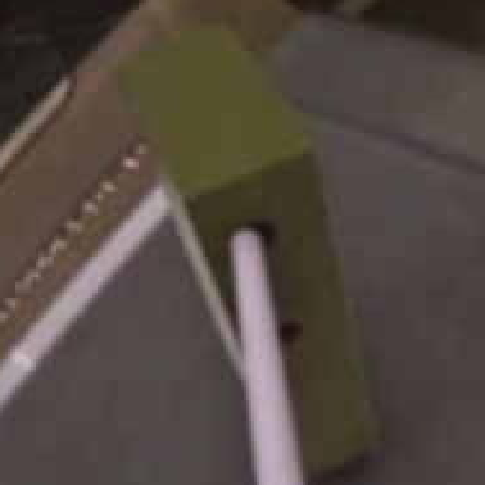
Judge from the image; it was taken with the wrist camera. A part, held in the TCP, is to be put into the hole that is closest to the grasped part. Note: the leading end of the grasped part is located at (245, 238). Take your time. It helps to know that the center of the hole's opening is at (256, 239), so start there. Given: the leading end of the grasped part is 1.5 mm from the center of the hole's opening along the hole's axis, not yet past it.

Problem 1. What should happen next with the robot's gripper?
Tilt the part's rear end 12 deg to the right and 10 deg away from the viewer, pivoting on its leading end. Shift the part 1 mm to the right and 3 mm away from the viewer. Then guide it straight in.
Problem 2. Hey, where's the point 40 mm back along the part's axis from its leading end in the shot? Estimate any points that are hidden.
(276, 455)
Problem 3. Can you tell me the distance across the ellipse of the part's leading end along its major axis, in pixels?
30 px
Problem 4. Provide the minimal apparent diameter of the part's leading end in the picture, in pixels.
23 px
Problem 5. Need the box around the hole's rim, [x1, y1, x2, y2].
[235, 222, 277, 256]
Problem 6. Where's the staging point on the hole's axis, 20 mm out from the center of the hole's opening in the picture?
(309, 334)
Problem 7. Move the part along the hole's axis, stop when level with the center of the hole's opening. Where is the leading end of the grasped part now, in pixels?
(242, 232)
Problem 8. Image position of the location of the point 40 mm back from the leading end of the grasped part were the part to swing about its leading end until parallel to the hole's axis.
(363, 455)
